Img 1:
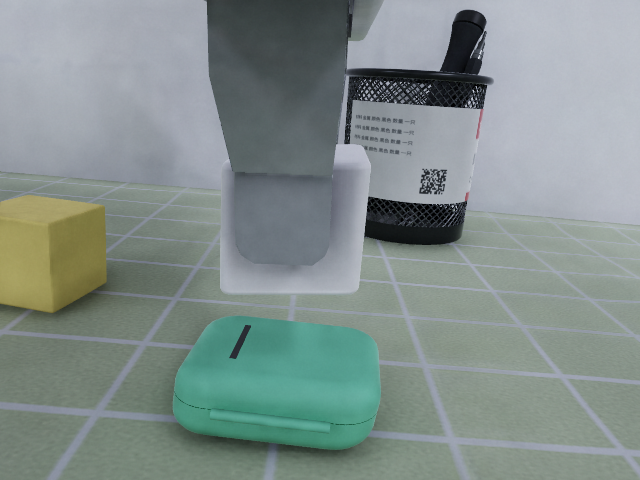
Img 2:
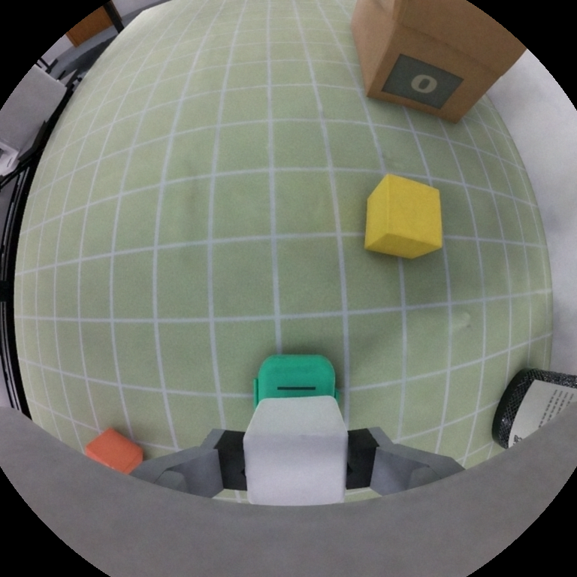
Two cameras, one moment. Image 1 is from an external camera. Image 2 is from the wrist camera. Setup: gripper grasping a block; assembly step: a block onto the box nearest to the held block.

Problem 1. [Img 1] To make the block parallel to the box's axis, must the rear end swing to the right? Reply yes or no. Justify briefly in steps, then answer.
Leading end at (292, 272)
10 mm back along its center line: (291, 234)
If it were straight, that would be at (295, 234)
The difference has a component of 4.0 px to the left
At about 4.0 px/mm, that's 4.0 / 4.0 = 1.0 mm
Its rear end leans asin(1.0 / 10) = 6° that way, so its leading end points to the right
Answer: yes
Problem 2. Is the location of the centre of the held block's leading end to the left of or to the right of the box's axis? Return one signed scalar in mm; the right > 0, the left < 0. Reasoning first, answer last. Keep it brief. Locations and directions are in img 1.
Leading end at (292, 272), box at (287, 345)
Gap along the axis ≈ 20.9 mm
Pushed straight on, it lands at (287, 346)
Its miss has a component of 0.3 px to the right
Scale that way ≈ 3.75 px/mm
Offset = 0.3 / 3.75 = 0.1 mm
Answer: 0.1
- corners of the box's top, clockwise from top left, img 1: (218, 309), (371, 326), (375, 391), (181, 369)
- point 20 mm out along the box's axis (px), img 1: (292, 275)
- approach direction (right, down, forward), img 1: [-0.09, 0.96, 0.28]
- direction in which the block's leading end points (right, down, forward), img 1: [0.01, 0.96, 0.29]
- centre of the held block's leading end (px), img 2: (297, 430)
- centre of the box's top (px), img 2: (296, 410)
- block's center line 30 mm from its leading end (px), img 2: (300, 467)
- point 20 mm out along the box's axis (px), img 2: (298, 429)
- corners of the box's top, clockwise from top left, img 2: (261, 368), (332, 368), (327, 444), (262, 445)
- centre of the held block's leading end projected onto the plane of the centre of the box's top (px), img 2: (295, 410)
